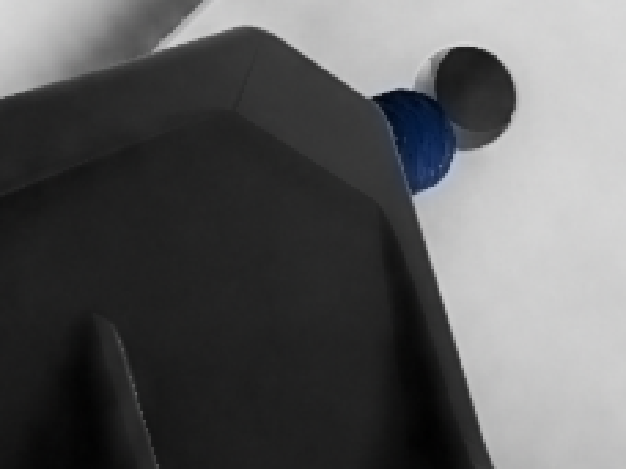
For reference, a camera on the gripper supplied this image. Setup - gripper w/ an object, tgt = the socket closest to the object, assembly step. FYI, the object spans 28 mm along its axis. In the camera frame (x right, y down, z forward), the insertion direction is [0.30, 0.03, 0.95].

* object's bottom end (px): [406, 140]
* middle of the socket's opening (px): [463, 97]
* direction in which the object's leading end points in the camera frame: [0.51, -0.02, 0.86]
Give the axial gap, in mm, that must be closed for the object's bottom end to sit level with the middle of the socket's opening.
Hard to tell from nearly end-on: roughly 10 to 24 mm. A side view would help.
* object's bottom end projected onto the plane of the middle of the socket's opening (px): [433, 121]
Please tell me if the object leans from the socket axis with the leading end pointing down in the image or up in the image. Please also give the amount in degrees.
Can't tell exactly from this view: somewhere between 12° up and 36° down. I'd look again from closer, or from another side.
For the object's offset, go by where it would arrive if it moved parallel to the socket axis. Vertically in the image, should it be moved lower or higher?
Higher
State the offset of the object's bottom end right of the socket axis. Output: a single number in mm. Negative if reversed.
-2.7
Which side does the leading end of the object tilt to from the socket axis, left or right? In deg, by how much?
Hard to tell from this view: somewhere between 28° left and 20° right. I'd look again from closer, or from another side.
